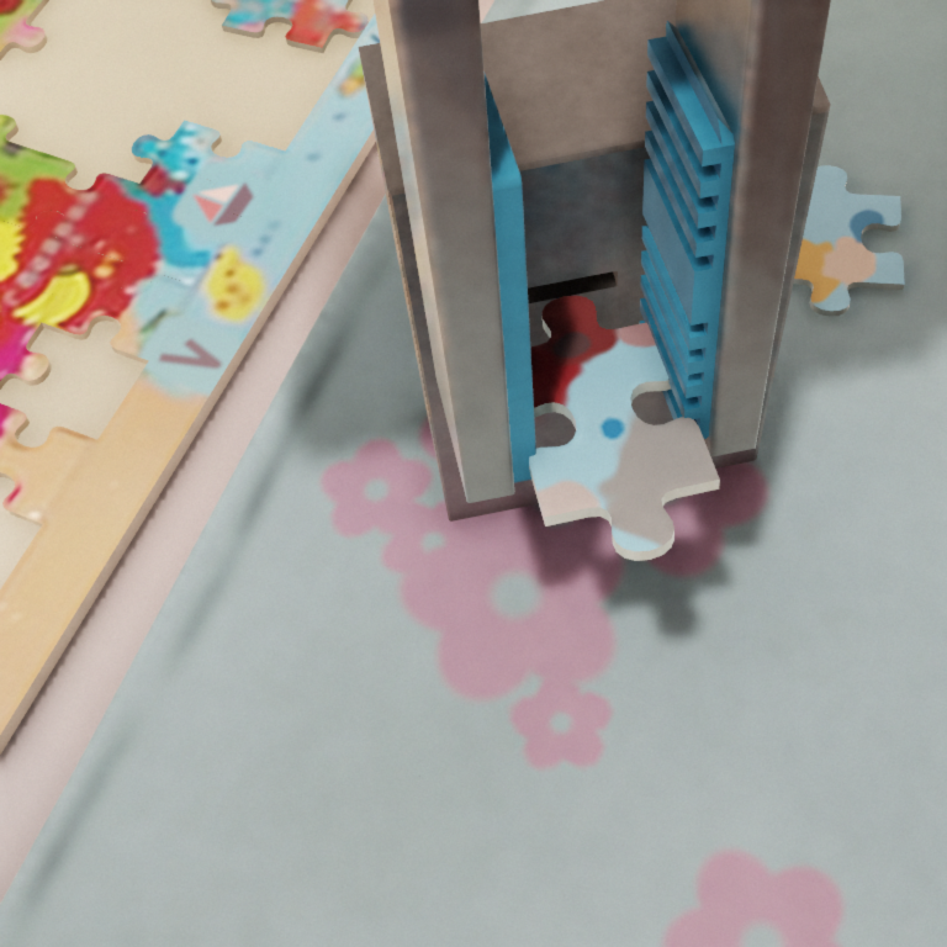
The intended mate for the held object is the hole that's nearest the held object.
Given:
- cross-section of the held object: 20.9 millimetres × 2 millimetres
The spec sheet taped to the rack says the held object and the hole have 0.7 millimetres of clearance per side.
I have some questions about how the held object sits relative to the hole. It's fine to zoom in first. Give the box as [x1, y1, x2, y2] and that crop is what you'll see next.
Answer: [270, 160, 790, 680]
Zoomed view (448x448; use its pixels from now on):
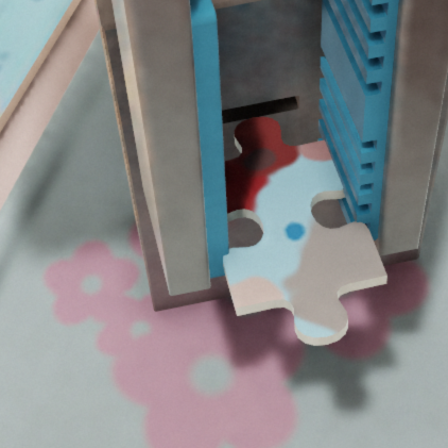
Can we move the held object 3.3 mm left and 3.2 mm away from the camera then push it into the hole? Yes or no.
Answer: No. Swing the held object's tail end 2.3 deg left and 8.5 deg away from the camera, pivoting on its leading end. Then make that move, and guide it straight in.
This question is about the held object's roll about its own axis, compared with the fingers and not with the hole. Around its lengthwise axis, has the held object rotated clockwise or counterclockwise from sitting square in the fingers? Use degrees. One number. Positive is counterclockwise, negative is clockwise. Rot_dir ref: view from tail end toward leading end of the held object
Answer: 1.8
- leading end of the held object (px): (253, 121)
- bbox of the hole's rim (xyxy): [158, 95, 299, 135]
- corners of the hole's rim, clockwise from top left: (158, 122), (299, 95), (298, 108), (160, 135)
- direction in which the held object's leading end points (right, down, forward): [-0.19, -0.76, 0.62]
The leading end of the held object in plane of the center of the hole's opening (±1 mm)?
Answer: no
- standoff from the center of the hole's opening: 4.6 mm
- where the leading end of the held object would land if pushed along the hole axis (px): (246, 98)
